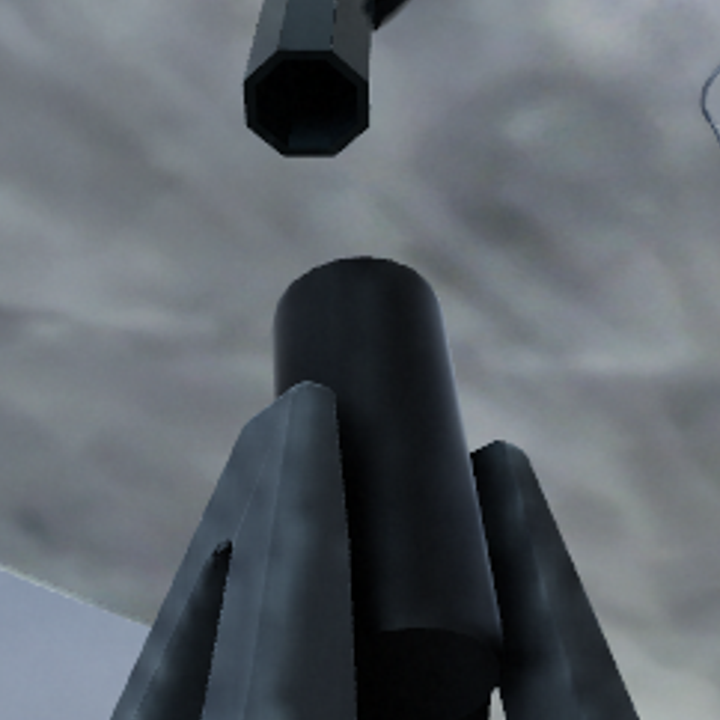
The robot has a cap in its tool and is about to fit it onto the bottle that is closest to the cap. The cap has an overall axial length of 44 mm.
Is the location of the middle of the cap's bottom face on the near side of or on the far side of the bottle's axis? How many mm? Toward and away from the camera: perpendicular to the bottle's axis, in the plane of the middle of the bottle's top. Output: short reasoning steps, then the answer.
Leading end at [356, 321], bottle at [306, 105]
Gap along the axis ≈ 12.2 mm
Pushed straight on, it lands at [360, 257]
Its miss has a component of 146.1 px to the far side
Scale that way ≈ 6.59 px/mm
Offset = 146.1 / 6.59 = 22.2 mm
=> Far side, 22.2 mm

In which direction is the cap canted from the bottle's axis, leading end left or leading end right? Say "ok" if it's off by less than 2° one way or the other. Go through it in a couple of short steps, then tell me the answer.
Leading end at [356, 321]
30 mm back along its center line: [384, 540]
If it were straight, that would be at [346, 533]
The difference has a component of 39.0 px right
At about 10.37 px/mm, that's 39.0 / 10.37 = 3.8 mm
Its back end leans asin(3.8 / 30) = 7° that way, so its leading end points left
=> Left

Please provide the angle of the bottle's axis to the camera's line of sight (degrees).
31°

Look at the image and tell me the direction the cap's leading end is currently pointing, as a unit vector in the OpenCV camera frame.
[-0.10, -0.55, 0.83]

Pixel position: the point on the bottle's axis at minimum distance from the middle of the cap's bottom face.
[298, 161]

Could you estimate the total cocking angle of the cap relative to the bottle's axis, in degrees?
7°
